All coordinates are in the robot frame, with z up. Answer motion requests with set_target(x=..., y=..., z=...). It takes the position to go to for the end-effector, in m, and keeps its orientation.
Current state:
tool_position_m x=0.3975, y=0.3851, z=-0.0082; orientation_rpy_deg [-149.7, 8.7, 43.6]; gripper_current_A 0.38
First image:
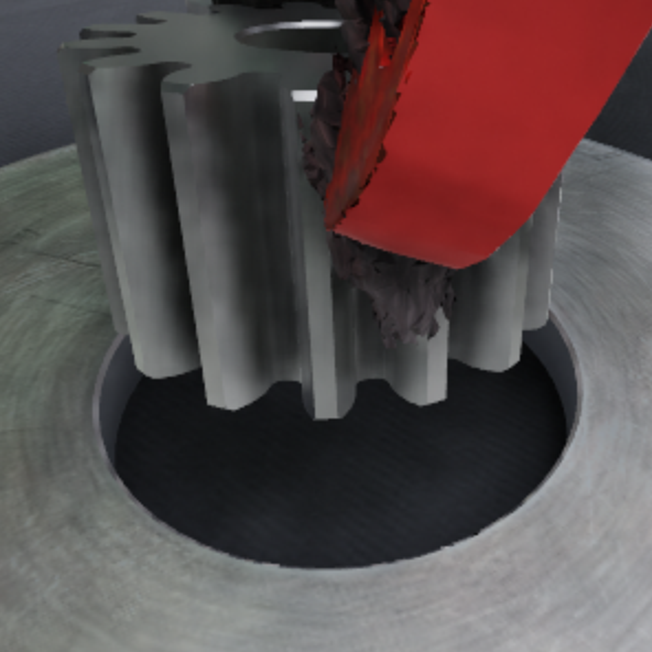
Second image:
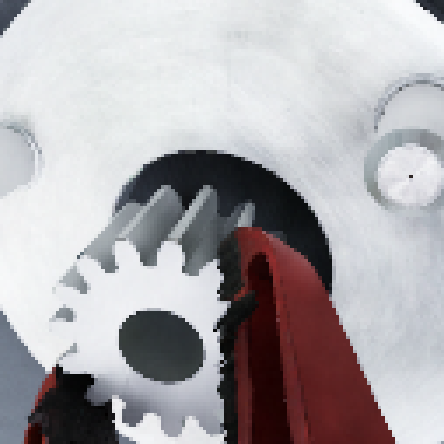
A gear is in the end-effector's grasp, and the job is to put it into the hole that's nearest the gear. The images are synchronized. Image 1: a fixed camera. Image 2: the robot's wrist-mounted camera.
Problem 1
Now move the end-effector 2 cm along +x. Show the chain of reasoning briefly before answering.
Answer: Now at x=0.3975, y=0.3851, z=-0.0082
Move by x=0.0200, y=0.0000, z=0.0000
x: 0.3975 + 0.0200 = 0.4175
y: 0.3851 + 0.0000 = 0.3851
z: -0.0082 + 0.0000 = -0.0082
=> set_target(x=0.4175, y=0.3851, z=-0.0082)
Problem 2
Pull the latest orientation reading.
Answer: [-149.7, 8.7, 43.6]
